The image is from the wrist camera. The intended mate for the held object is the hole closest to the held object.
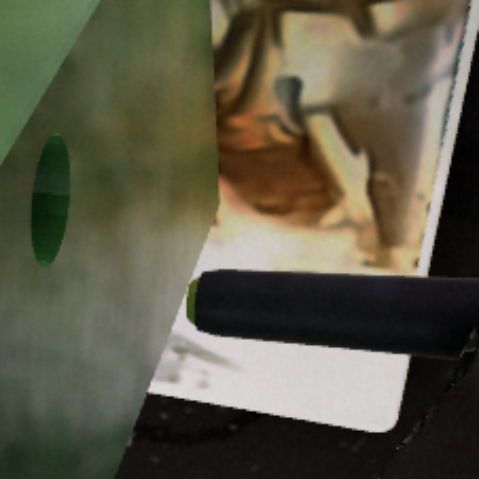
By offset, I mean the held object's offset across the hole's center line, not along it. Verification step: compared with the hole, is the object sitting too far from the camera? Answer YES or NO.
YES
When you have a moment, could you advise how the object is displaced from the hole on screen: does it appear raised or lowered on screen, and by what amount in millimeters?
Lowered, 7 mm
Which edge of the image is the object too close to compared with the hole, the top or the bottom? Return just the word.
bottom
